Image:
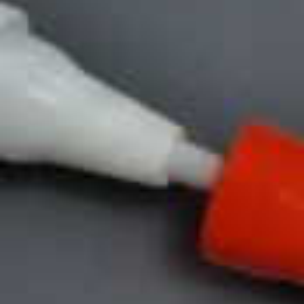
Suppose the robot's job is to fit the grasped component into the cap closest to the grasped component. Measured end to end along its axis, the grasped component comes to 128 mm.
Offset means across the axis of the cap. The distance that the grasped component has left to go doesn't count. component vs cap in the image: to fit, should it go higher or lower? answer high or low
low
